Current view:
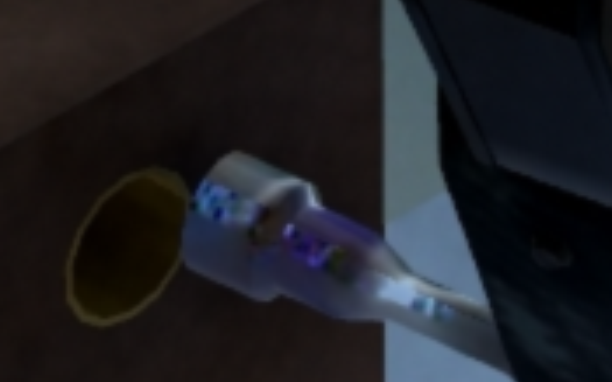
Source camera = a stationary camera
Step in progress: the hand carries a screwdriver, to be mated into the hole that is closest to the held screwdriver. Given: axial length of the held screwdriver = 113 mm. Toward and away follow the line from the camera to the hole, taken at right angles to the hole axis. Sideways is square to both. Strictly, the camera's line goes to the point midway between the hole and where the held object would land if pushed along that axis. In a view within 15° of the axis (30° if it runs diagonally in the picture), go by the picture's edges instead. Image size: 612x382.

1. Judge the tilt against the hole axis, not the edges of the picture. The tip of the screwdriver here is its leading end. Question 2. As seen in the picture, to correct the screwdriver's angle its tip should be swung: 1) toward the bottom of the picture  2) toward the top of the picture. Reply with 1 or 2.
2

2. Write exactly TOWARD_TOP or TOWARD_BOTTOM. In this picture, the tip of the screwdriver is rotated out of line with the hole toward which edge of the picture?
TOWARD_BOTTOM

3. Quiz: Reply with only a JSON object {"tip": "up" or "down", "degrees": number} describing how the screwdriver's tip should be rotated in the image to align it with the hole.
{"tip": "up", "degrees": 6}

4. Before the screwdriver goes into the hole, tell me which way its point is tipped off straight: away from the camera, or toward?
Toward

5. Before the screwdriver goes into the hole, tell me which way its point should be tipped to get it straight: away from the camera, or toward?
Away

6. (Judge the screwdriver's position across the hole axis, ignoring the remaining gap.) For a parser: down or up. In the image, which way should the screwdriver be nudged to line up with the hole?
down

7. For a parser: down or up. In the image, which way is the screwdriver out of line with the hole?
up

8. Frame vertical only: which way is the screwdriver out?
Toward the top

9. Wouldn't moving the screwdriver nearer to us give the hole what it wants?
Yes
